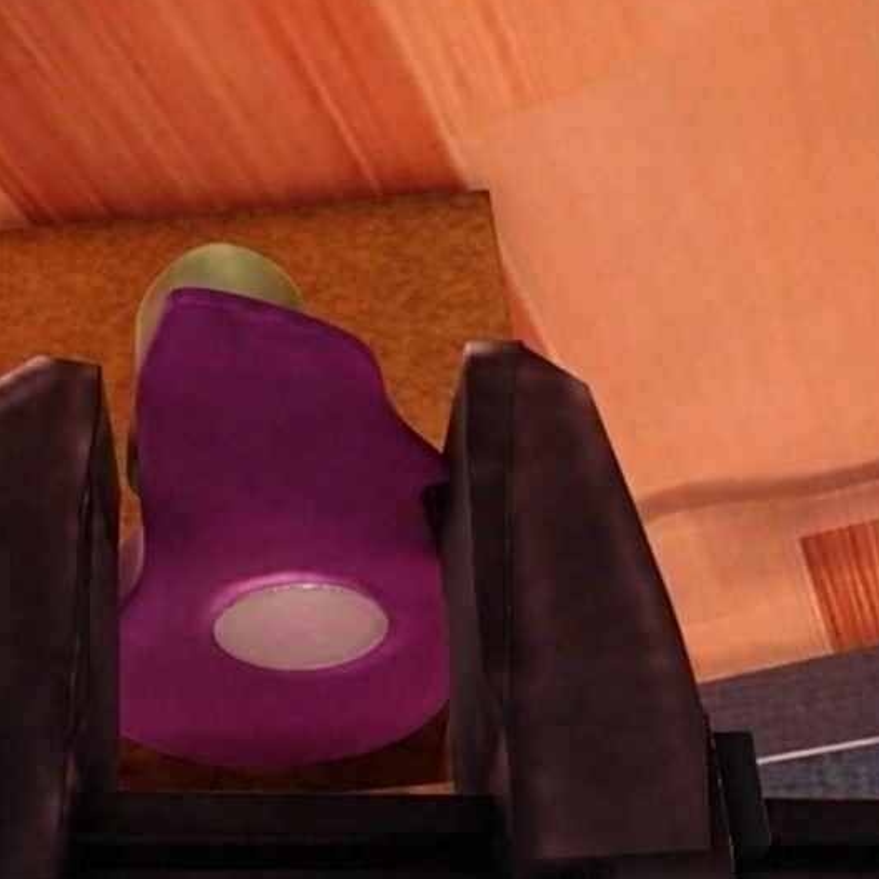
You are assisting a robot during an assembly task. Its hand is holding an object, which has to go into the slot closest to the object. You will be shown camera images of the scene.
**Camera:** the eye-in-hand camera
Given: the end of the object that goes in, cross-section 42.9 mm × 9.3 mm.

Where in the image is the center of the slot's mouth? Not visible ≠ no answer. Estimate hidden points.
[280, 758]
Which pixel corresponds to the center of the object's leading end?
[273, 736]
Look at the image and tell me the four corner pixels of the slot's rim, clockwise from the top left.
[105, 732], [452, 707], [461, 783], [107, 809]
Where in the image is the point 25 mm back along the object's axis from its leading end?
[264, 645]
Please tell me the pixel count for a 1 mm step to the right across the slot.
8.0
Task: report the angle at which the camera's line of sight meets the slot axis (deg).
22
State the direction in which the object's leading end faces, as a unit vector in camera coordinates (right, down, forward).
[0.08, 0.44, 0.89]
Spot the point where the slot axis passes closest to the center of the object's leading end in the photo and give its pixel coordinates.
[280, 753]
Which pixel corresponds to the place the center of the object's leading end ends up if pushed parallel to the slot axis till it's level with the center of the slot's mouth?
[274, 741]
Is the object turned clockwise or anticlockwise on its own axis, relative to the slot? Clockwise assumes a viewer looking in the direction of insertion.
clockwise
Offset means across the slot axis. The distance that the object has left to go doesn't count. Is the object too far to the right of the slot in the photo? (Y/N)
N
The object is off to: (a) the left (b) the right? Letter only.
a
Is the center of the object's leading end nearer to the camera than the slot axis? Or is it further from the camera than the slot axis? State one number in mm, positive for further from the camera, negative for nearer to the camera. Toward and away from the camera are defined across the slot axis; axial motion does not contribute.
2
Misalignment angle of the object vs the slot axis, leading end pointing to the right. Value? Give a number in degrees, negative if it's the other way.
1
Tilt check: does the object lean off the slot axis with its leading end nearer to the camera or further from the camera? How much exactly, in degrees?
1 deg nearer
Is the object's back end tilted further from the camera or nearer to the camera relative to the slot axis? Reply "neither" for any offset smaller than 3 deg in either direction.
neither
